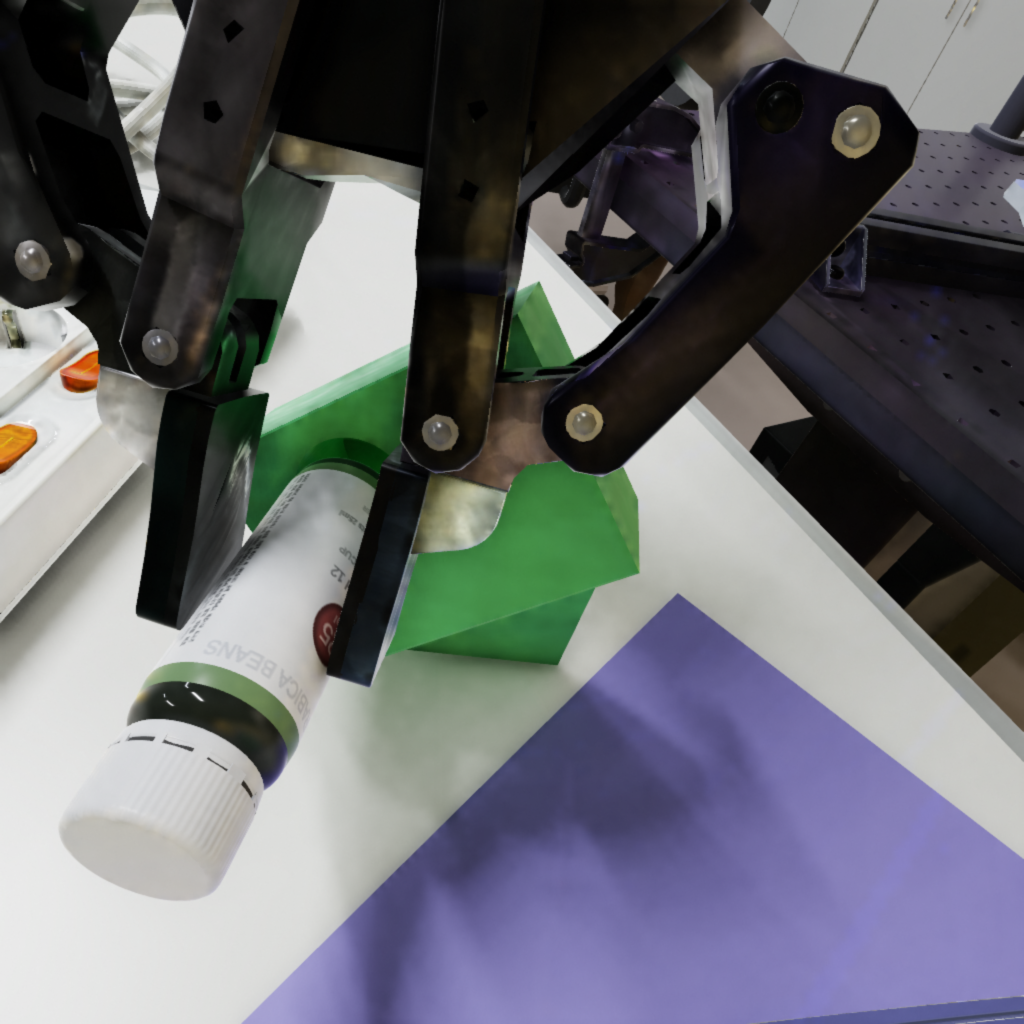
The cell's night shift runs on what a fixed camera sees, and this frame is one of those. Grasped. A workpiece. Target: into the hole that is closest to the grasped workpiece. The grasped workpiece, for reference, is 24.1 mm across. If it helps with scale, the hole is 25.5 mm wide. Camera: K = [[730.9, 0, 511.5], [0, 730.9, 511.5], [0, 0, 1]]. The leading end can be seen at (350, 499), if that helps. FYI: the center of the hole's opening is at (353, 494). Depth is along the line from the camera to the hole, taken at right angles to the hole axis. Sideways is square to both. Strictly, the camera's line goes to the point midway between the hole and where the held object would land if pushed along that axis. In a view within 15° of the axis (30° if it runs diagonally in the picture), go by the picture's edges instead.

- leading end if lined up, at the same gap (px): (350, 497)
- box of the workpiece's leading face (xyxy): [298, 453, 402, 541]
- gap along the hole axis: 2 mm

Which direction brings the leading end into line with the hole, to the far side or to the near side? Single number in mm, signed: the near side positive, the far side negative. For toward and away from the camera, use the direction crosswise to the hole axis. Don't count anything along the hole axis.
1

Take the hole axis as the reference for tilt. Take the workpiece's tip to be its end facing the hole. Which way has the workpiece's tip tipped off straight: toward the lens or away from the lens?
Toward the lens, by 8°.

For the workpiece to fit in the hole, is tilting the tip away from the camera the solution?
Yes
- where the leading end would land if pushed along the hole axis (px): (352, 496)
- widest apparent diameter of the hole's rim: 122 px
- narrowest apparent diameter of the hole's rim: 101 px
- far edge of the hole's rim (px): (322, 532)
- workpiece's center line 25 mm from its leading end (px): (304, 577)
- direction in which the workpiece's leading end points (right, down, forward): [0.16, -0.58, 0.80]
